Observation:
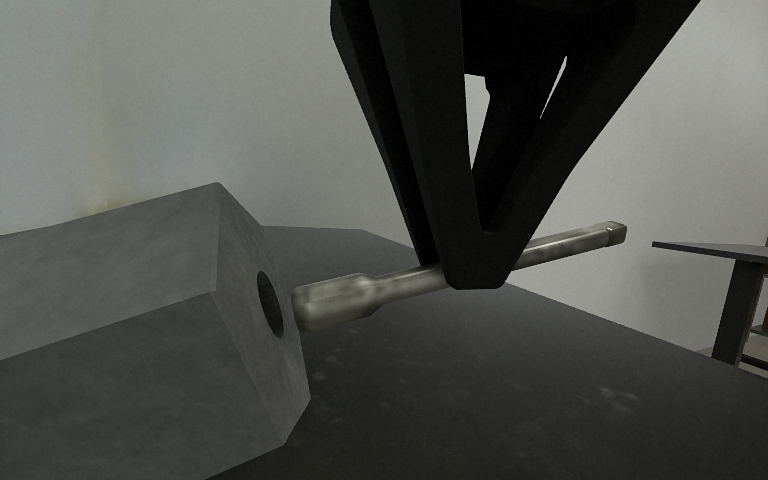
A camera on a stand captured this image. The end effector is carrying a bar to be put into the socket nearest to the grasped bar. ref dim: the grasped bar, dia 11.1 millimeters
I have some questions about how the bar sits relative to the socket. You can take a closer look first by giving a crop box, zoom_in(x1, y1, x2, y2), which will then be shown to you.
zoom_in(220, 170, 470, 420)
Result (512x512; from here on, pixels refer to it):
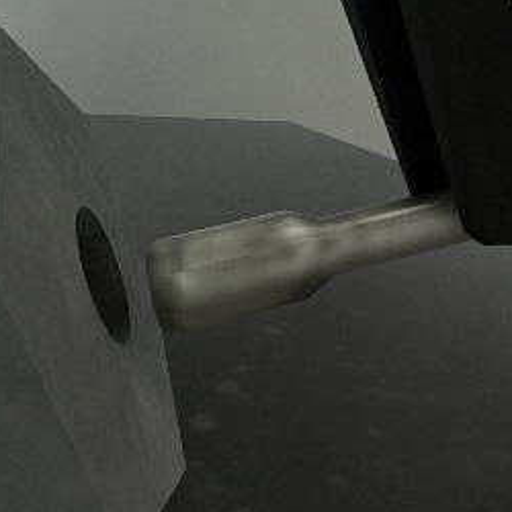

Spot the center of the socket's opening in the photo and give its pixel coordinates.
[104, 274]

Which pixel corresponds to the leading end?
[153, 290]

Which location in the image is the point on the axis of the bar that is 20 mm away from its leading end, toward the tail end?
[318, 249]

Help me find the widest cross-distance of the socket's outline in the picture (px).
146 px

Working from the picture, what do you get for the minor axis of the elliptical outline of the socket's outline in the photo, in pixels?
36 px

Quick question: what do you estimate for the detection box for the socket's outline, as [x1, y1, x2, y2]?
[75, 205, 130, 346]

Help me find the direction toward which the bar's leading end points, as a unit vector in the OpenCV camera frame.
[-0.96, 0.20, -0.20]

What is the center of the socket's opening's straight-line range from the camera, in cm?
7.9 cm

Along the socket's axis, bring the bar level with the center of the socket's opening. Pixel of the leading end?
[111, 305]

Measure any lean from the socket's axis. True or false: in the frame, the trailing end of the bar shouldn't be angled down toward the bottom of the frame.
True

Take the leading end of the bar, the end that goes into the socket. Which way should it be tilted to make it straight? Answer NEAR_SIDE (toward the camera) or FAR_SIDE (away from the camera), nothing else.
FAR_SIDE

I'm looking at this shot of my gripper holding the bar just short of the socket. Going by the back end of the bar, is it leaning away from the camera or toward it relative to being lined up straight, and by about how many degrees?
Away from the camera, 2°
